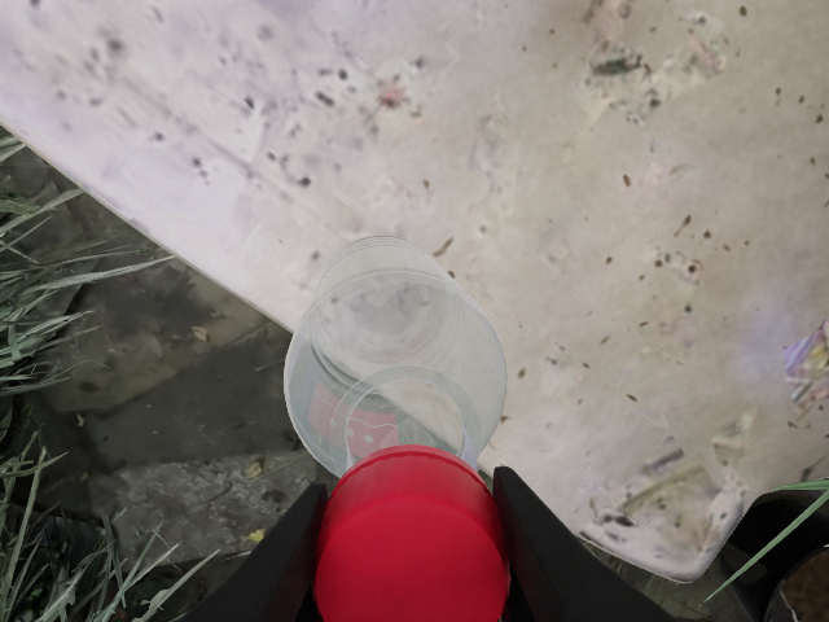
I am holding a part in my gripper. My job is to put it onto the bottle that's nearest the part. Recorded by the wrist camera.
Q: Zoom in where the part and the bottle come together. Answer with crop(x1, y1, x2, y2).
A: crop(250, 322, 550, 622)
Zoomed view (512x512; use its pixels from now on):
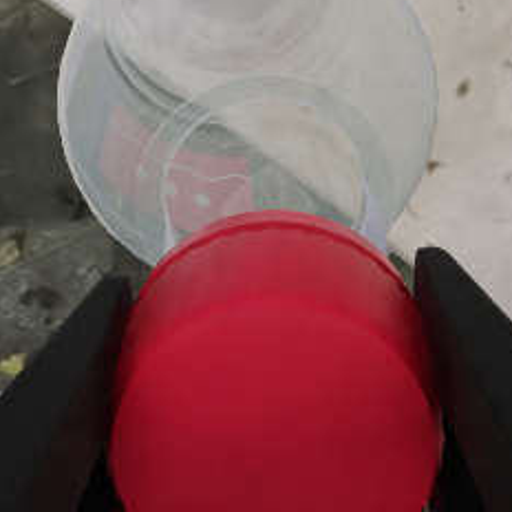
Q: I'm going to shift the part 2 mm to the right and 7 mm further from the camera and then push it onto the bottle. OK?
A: Not yet. That move goes the wrong way. Swing the part's rear end 5° to the right, pivoting on its leading end. Move the part 2 mm to the right and 7 mm nearer to the camera. Then push it straight on.
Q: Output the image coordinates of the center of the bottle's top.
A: (276, 260)
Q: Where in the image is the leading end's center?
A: (274, 347)
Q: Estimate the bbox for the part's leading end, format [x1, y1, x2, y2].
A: [126, 208, 422, 478]
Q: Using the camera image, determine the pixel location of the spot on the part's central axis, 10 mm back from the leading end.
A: (274, 403)
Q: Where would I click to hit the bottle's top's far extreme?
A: (291, 361)
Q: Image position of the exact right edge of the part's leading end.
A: (421, 328)
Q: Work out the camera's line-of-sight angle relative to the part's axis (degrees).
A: 31
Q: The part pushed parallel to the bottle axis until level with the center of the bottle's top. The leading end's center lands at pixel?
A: (271, 322)
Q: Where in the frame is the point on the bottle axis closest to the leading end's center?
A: (280, 282)
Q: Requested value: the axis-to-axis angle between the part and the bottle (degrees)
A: 5
